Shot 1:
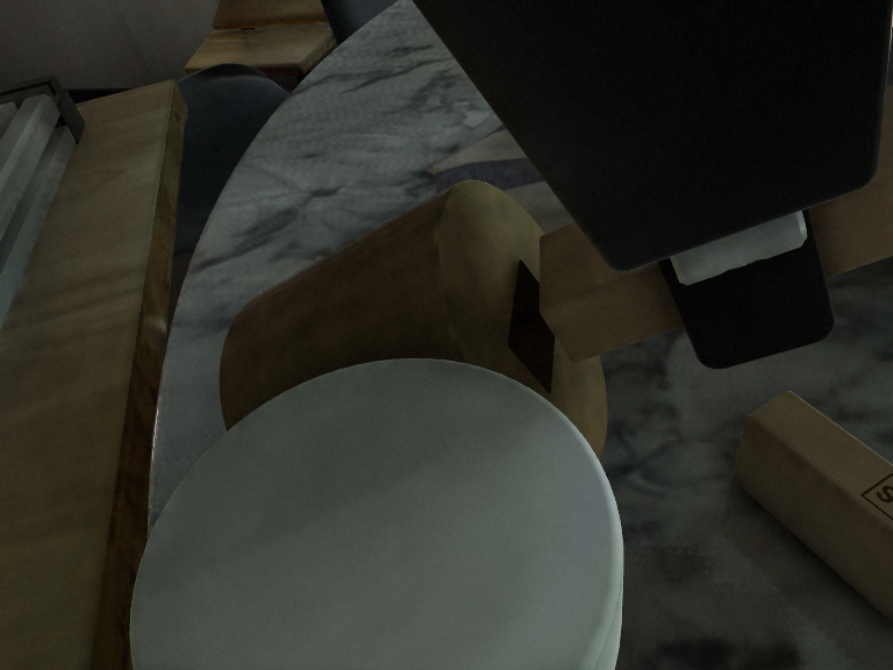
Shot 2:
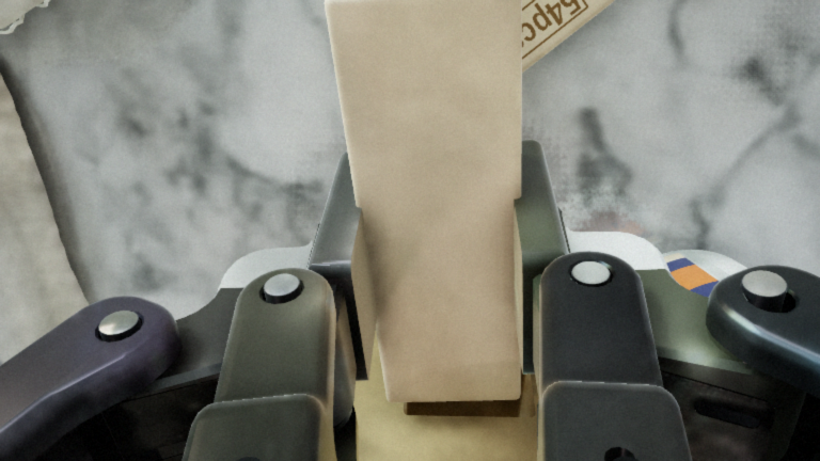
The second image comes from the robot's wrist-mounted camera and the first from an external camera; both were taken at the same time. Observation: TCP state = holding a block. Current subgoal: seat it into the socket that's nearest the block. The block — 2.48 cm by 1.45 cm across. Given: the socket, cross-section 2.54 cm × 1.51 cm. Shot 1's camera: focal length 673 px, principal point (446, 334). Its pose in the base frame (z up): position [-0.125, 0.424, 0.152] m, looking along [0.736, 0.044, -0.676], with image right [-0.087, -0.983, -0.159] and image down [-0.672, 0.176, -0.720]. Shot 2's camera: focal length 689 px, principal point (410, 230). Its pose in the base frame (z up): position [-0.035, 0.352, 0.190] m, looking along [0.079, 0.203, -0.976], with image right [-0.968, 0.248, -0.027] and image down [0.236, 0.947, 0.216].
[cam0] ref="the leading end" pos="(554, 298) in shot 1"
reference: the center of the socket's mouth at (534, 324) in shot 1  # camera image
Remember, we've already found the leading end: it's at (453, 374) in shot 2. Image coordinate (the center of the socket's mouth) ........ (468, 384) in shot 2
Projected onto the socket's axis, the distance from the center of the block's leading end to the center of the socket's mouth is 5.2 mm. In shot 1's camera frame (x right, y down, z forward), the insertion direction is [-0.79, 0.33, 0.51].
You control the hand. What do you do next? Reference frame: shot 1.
Swing the block's tail end 7° nearer to the camera, pivoting on its leading end. Move the block 3.3 mm toward the bottom of the picture and 1.6 mm nearer to the camera. Then guide it straight in.
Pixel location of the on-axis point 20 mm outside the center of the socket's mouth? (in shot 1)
(629, 286)
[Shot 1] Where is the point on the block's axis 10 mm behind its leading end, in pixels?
(602, 279)
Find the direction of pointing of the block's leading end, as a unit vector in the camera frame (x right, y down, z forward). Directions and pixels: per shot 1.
[-0.85, 0.33, 0.41]
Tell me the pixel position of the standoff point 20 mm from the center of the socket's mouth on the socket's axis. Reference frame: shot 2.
(473, 315)
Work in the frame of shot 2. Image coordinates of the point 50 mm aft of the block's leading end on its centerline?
(435, 144)
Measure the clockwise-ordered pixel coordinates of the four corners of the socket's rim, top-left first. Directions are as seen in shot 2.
(405, 353), (528, 355), (536, 417), (403, 415)
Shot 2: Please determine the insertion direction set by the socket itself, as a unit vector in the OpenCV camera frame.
[0.01, 0.77, 0.64]
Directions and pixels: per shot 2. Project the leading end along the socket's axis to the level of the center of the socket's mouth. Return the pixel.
(452, 391)
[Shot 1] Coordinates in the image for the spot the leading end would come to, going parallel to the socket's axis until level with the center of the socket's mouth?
(531, 307)
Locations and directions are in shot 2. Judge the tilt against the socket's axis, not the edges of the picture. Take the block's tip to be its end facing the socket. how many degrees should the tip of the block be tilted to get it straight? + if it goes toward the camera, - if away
-5°
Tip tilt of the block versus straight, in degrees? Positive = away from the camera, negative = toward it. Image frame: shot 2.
-5°
